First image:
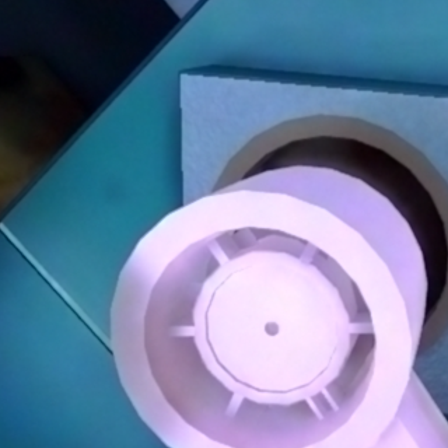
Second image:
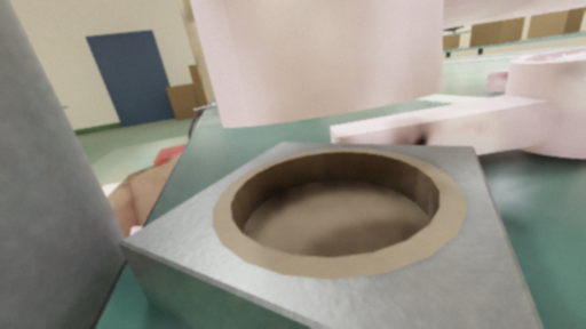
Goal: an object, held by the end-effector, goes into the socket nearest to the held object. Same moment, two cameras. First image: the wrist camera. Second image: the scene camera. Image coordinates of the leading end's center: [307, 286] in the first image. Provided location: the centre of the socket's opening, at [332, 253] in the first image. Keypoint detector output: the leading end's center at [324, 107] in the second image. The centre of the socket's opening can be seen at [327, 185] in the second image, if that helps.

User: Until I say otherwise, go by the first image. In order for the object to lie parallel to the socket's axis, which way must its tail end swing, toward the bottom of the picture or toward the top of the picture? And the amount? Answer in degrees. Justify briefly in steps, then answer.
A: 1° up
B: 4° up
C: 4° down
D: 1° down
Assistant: Leading end at [307, 286]
30 mm back along its center line: [279, 319]
If it were straight, that would be at [268, 328]
The difference has a component of 9.7 px toward the top of the picture
At about 4.28 px/mm, that's 9.7 / 4.28 = 2.3 mm
Its tail end leans asin(2.3 / 30) = 4° that way, so its leading end points toward the bottom of the picture
Answer: C
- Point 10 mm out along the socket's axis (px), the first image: [323, 264]
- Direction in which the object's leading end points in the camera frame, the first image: [0.11, -0.27, 0.96]
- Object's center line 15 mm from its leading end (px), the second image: [317, 53]
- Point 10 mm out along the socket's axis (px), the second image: [325, 158]
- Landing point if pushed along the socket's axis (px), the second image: [331, 185]
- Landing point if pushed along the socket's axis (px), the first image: [335, 257]
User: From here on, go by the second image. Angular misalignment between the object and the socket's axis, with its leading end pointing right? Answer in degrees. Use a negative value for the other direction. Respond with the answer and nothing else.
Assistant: 2
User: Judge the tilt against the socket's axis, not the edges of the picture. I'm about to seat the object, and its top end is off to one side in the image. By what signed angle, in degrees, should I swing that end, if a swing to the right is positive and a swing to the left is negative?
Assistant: 2°
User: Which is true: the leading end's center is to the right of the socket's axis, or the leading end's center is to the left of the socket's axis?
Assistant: Right
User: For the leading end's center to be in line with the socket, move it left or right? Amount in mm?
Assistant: 1.2 mm left
